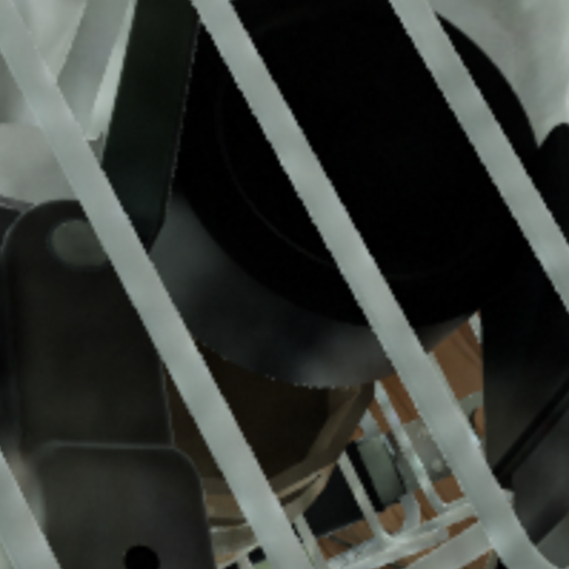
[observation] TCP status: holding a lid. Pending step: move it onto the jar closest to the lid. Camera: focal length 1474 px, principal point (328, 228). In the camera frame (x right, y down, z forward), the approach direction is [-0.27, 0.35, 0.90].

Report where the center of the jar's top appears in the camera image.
(232, 345)
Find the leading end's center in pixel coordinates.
(305, 214)
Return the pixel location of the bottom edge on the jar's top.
(228, 499)
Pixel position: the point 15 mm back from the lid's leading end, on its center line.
(350, 154)
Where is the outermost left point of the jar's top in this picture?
(77, 333)
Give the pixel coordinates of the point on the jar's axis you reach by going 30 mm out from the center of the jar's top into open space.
(291, 268)
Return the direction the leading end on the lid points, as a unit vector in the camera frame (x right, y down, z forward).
[-0.35, 0.44, 0.82]
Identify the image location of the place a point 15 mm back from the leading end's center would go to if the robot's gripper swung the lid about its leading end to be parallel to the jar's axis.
(340, 165)
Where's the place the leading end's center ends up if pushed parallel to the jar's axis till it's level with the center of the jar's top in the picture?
(268, 265)
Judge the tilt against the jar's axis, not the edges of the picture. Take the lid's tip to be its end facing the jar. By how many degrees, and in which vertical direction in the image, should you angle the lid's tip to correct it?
6° up
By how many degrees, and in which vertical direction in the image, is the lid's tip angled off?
6° down
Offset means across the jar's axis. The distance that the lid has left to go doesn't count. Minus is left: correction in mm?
-4.6 mm
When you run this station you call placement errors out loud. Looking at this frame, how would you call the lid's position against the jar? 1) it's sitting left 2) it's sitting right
2
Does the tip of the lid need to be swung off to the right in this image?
Yes.
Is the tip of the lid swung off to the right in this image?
No.
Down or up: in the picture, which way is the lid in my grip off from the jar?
up
